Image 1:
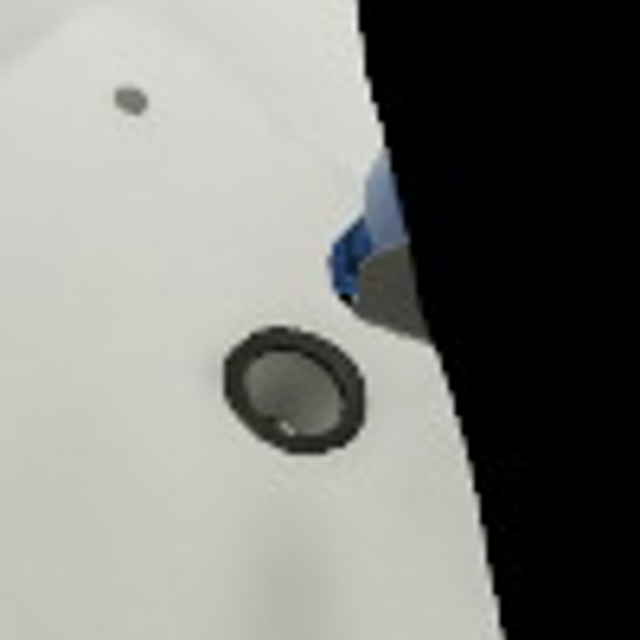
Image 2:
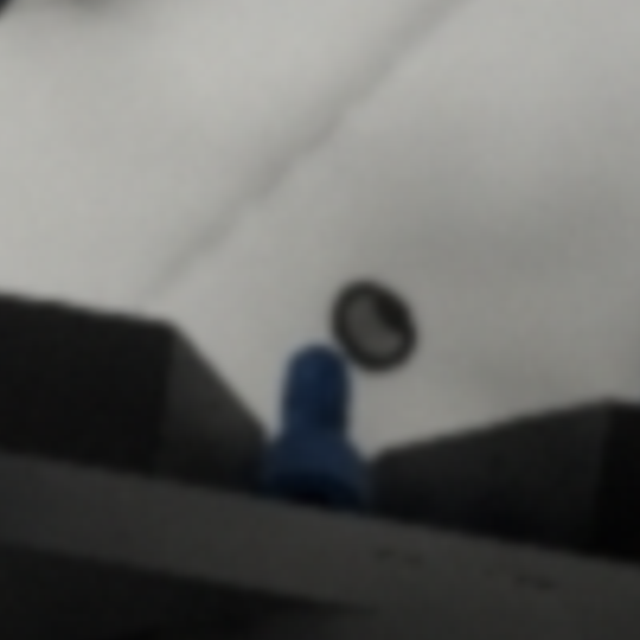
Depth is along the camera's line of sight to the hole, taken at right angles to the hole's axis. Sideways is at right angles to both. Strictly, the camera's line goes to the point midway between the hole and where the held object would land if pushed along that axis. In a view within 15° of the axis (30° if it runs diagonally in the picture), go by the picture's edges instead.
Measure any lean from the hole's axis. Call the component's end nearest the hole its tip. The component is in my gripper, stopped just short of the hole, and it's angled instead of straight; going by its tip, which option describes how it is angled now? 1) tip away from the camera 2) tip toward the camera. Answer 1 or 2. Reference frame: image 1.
1

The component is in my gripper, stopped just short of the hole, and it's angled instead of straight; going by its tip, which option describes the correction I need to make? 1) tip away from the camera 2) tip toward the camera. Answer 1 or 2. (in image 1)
2
